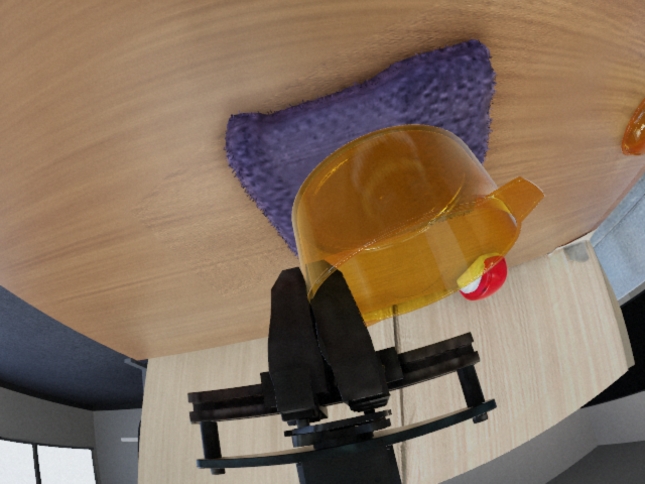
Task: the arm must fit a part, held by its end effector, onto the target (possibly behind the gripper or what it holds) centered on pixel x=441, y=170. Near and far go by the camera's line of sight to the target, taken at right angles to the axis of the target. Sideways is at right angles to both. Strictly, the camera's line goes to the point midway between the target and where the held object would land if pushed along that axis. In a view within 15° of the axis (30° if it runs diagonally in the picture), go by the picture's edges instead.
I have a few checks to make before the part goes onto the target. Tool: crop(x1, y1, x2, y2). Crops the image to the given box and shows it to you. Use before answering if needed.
crop(200, 0, 550, 350)
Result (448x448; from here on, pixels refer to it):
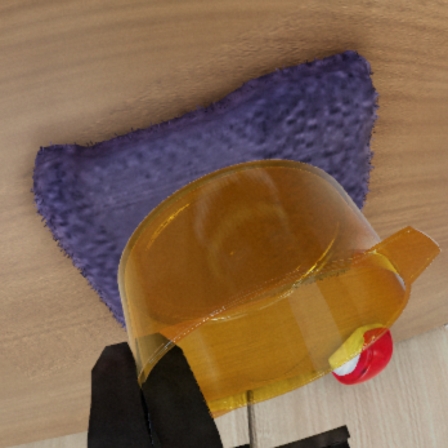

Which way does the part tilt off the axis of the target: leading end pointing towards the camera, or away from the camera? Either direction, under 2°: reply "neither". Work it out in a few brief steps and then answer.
Leading end at x=237, y=253
30 mm back along its center line: x=271, y=330
If it were straight, that would be at x=272, y=329
The difference has a component of 0.6 px away from the camera
At about 1.4 px/mm, that's 0.6 / 1.4 = 0.4 mm
Its back end leans asin(0.4 / 30) = 1° that way, so its leading end points towards the camera
Answer: neither

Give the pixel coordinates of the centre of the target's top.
x=308, y=218

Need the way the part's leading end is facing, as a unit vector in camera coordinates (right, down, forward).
[-0.24, -0.83, 0.51]

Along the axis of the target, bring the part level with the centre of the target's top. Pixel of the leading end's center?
x=234, y=246

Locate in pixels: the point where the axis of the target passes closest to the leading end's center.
x=312, y=224

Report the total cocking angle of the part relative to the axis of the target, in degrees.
1°
